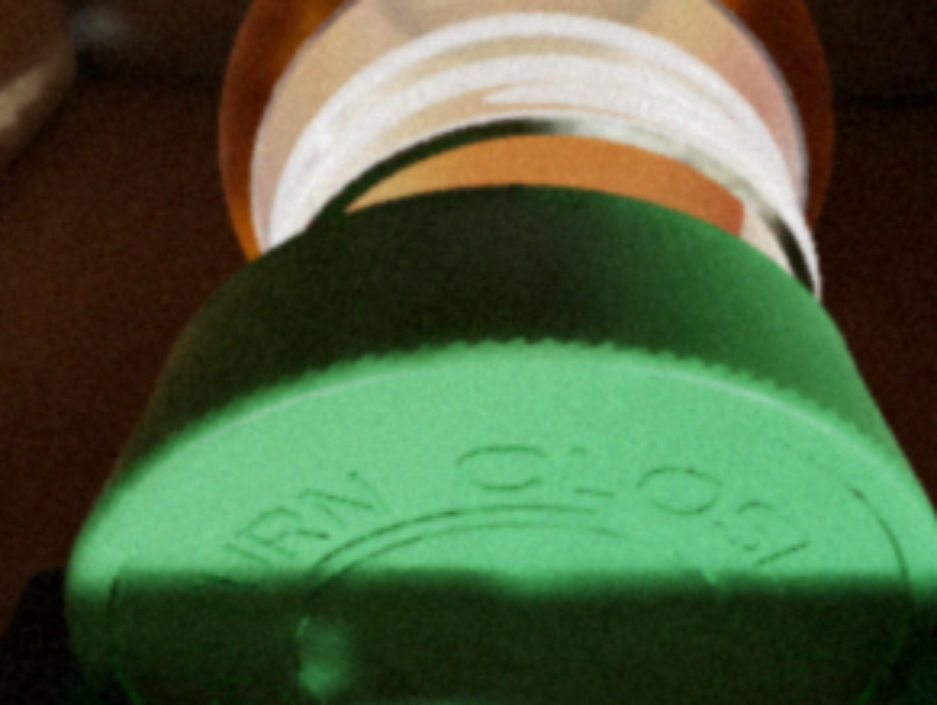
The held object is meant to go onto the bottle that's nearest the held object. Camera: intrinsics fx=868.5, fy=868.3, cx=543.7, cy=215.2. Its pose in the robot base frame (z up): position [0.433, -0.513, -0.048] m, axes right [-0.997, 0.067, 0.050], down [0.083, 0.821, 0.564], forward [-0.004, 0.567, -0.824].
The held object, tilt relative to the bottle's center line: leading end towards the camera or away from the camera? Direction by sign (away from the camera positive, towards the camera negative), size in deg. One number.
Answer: 0

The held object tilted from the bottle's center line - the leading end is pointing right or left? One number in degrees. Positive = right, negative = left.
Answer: 1

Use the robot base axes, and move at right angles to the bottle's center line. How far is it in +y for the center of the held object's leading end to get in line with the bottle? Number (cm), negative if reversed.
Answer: -0.2

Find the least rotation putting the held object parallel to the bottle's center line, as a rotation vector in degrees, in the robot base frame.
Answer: [0, -1, 0]

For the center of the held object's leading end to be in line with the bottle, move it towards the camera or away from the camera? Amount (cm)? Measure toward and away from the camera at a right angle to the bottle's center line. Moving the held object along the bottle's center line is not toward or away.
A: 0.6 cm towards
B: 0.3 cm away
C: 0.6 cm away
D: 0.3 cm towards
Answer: D

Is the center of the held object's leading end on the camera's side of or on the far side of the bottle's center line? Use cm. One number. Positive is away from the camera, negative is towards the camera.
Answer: 0.3

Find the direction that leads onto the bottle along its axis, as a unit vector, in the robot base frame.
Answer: [0.00, 0.00, -1.00]
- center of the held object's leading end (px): (513, 474)
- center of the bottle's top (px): (547, 367)
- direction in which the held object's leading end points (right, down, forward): [-0.04, -0.57, 0.82]
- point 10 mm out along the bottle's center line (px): (552, 438)
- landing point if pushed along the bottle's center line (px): (511, 386)
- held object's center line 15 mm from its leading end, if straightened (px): (517, 616)
